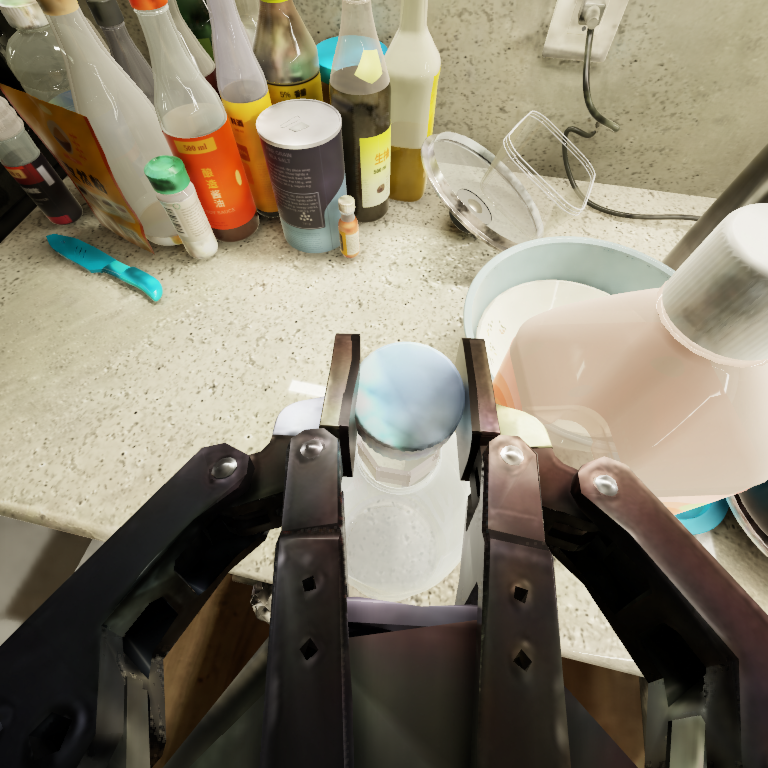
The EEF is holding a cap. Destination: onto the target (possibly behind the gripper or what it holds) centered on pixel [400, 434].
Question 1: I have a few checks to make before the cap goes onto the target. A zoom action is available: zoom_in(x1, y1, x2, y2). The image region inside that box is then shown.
zoom_in(300, 310, 490, 500)
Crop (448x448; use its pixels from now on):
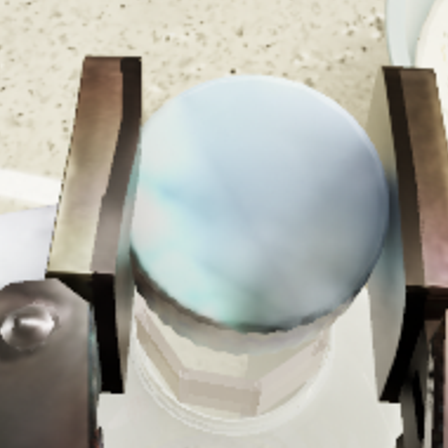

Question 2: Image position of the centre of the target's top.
(236, 292)

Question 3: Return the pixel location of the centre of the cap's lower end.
(246, 231)

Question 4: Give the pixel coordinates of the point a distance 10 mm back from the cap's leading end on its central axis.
(251, 207)

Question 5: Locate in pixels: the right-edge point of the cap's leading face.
(371, 246)

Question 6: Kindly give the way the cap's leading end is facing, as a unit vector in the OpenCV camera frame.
[-0.01, 0.35, 0.94]

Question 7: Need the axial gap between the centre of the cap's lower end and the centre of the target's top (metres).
0.0054

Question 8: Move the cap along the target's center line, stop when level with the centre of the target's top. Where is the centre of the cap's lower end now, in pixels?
(244, 249)

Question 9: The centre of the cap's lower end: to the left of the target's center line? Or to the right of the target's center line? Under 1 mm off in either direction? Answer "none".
none

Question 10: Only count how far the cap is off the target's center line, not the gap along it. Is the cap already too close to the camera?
No

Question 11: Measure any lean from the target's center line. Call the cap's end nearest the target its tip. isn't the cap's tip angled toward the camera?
no

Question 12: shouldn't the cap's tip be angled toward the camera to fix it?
yes
